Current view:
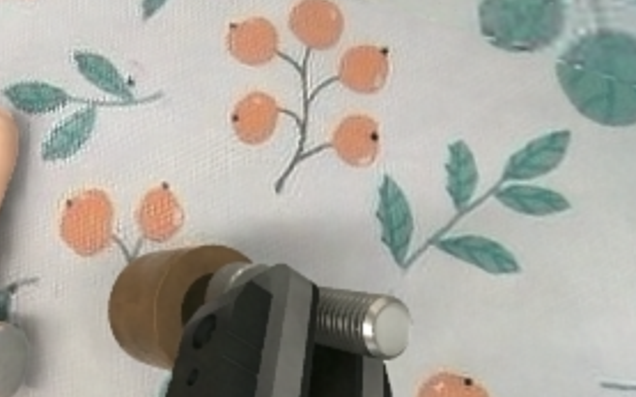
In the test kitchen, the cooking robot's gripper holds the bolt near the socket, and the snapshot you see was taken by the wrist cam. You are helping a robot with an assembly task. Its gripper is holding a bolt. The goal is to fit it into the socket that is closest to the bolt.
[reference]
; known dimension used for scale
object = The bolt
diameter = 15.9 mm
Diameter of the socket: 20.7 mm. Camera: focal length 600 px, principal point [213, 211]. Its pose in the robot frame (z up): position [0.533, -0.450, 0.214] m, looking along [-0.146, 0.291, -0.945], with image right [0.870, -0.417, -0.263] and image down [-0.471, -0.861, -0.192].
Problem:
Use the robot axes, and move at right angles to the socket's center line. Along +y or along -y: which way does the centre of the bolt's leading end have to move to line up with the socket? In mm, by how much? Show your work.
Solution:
Move toward the bottom of the picture ≈ 3.7 mm, along [-0.49, -0.87, -0.03]
Move to the far side ≈ 8.8 mm, along [0.63, -0.34, -0.70]
y: 3.7 × -0.87 + 8.8 × -0.34 = -6.2 mm
So: -y, 6.2 mm
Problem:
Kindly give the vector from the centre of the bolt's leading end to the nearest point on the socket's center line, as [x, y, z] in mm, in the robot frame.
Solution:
[3.7, -6.1, -6.2]
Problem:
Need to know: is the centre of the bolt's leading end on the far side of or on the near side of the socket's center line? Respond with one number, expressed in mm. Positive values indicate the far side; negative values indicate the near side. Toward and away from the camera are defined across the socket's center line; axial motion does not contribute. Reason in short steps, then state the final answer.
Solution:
Leading end at [235, 297], socket at [216, 312]
Gap along the axis ≈ 23.9 mm
Pushed straight in, it lands at [187, 296]
Its miss has a component of 29.7 px to the near side
Scale that way ≈ 3.39 px/mm
Offset = 29.7 / 3.39 = 8.8 mm
So: -8.8
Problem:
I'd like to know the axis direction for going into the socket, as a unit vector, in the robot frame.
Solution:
[-0.60, 0.36, -0.71]
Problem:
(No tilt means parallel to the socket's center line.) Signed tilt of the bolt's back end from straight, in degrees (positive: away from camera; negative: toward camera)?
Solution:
-3°
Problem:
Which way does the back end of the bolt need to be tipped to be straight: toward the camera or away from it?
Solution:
The back end needs to be tipped away from the camera.
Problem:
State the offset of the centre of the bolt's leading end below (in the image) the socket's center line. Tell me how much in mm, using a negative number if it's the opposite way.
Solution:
-3.7
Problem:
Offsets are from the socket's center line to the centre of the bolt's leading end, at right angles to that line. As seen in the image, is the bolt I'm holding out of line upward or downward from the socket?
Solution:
upward
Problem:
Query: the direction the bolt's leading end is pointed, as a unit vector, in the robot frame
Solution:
[-0.53, 0.41, -0.74]
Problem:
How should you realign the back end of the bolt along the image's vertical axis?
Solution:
Tilt it up
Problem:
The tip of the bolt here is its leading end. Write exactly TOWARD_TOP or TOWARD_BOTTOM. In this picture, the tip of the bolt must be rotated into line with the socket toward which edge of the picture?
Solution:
TOWARD_BOTTOM
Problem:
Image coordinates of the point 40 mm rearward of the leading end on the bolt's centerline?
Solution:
[351, 320]
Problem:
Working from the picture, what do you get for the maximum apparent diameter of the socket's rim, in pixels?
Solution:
80 px
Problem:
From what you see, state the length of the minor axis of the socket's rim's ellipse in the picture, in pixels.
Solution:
68 px
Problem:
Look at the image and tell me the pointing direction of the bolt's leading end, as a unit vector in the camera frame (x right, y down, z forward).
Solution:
[-0.44, 0.04, 0.90]
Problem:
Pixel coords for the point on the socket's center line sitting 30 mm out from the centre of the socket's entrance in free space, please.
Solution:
[283, 317]
